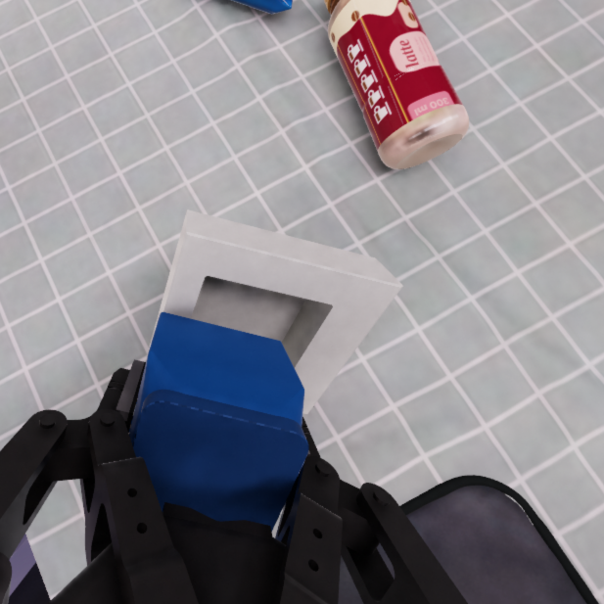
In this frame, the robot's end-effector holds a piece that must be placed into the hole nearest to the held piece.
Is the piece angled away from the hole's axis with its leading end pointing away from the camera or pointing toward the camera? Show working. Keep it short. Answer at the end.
Leading end at [205, 378]
50 mm back along its center line: [207, 457]
If it were straight, that would be at [209, 480]
The difference has a component of 18.2 px toward the camera
At about 1.43 px/mm, that's 18.2 / 1.43 = 12.7 mm
Its back end leans asin(12.7 / 50) = 15° that way, so its leading end points away from the camera
Answer: Away
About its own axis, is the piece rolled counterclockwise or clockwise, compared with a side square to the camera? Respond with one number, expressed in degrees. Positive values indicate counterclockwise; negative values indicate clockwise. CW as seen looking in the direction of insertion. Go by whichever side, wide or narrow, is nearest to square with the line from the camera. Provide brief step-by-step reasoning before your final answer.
Across its leading end, its midline runs from [147, 364] to [262, 392]
Square to the camera, that would run from [146, 378] to [265, 377]
So it's rolled about 16° clockwise
Answer: -16
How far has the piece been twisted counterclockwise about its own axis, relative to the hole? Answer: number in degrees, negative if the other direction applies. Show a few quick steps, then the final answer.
Across its leading end, its midline runs from [147, 364] to [262, 392]
Matched to the hole, that would run from [147, 363] to [262, 393]
So it's rolled about 1° counterclockwise
Answer: 1
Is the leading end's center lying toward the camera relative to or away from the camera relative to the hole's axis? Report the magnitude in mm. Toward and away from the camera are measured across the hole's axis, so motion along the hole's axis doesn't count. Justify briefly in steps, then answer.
Leading end at [205, 378], hole at [247, 340]
Gap along the axis ≈ 11.3 mm
Pushed straight in, it lands at [204, 362]
Its miss has a component of 17.9 px away from the camera
Scale that way ≈ 1.36 px/mm
Offset = 17.9 / 1.36 = 13.2 mm
Answer: Away, 13.2 mm
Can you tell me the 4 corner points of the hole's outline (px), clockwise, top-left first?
[205, 275], [334, 305], [280, 390], [172, 369]
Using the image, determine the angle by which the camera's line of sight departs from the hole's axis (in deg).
44°
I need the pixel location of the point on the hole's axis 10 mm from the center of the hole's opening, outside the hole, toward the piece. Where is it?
[250, 354]
